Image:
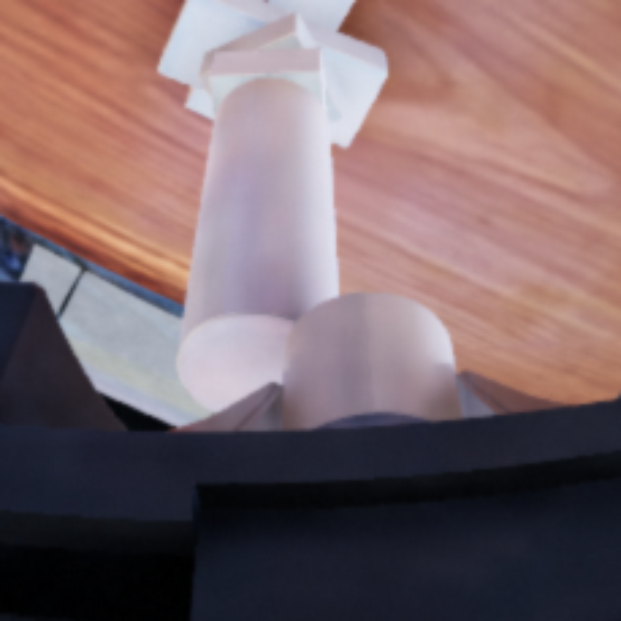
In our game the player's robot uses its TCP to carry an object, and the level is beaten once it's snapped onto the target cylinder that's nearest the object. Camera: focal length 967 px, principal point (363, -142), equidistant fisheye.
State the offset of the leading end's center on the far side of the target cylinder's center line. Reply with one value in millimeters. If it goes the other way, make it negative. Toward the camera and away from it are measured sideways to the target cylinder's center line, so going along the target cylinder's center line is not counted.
-7.0
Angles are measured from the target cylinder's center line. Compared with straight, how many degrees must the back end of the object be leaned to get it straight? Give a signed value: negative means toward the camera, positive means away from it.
+4°
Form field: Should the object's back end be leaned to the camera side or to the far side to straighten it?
The back end should be leaned 4° to the far side.
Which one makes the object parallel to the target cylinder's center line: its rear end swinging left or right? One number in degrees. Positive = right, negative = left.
1
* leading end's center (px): (367, 354)
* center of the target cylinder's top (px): (259, 373)
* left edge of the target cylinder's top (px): (176, 369)
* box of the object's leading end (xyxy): [283, 289, 450, 412]
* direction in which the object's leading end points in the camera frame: [-0.03, -0.18, 0.98]
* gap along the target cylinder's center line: 1.9 mm
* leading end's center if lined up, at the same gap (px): (259, 380)
